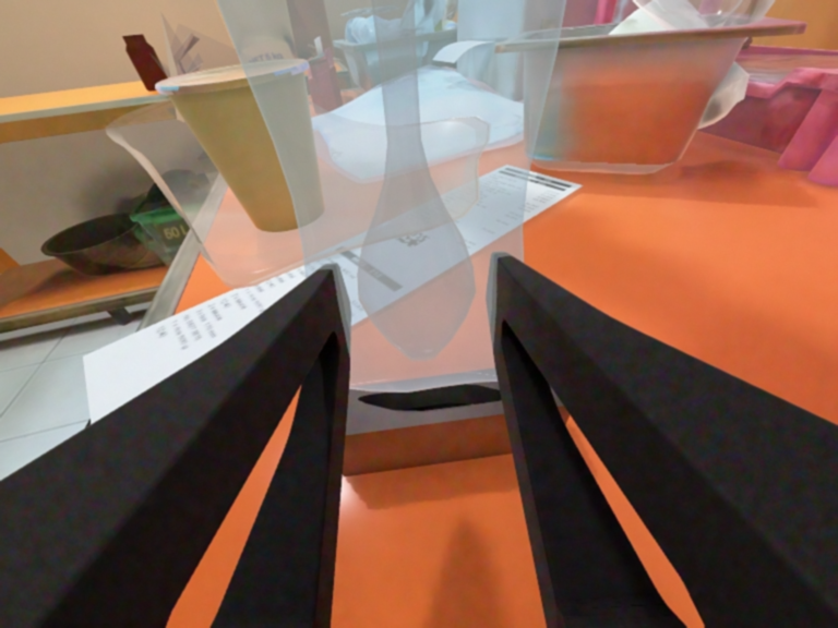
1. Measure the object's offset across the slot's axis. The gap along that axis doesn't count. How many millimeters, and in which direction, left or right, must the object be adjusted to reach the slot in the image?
3.1 mm, right
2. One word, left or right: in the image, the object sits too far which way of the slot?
left
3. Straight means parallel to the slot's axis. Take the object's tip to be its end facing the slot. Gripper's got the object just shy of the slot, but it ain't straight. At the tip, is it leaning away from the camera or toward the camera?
Toward
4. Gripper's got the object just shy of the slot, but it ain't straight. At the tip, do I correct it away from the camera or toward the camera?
Away
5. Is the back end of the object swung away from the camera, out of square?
Yes
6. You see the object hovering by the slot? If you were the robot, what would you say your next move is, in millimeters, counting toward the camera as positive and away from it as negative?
-11.0 mm
